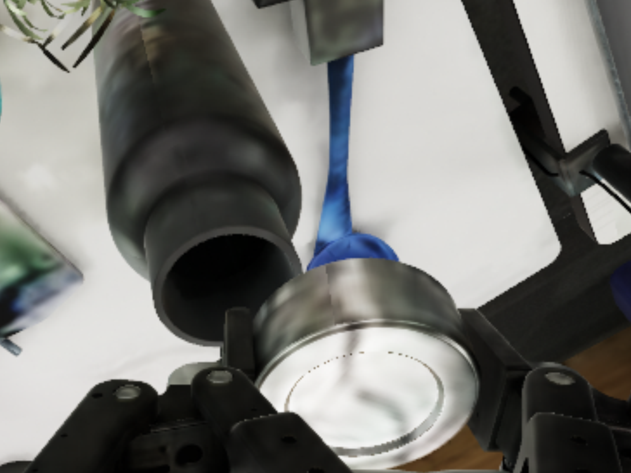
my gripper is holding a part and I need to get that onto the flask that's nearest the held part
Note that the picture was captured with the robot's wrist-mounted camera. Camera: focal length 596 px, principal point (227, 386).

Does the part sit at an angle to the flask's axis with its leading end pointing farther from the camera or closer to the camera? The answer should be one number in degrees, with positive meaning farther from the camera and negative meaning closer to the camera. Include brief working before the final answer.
If it were straight, the part would be seen about 49° from end-on
It's seen about 44° from end-on
Its rear end leans 49 - 44 = 5° closer to the camera, so its leading end points farther from the camera
So: 5

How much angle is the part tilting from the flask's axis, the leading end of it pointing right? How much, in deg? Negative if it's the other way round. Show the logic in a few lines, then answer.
Leading end at (350, 344)
20 mm back along its center line: (361, 398)
If it were straight, that would be at (376, 399)
The difference has a component of 14.4 px left
At about 4.12 px/mm, that's 14.4 / 4.12 = 3.5 mm
Its rear end leans asin(3.5 / 20) = 10° that way, so its leading end points right
So: 10

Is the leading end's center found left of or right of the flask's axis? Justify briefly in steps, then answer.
Leading end at (350, 344), flask at (229, 292)
Gap along the axis ≈ 36.6 mm
Pushed straight on, it lands at (313, 263)
Its miss has a component of 89.1 px right
Scale that way ≈ 3.23 px/mm
Offset = 89.1 / 3.23 = 27.6 mm
So: Right

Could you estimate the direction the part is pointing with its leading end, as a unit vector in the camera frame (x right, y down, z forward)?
[0.01, -0.73, 0.69]
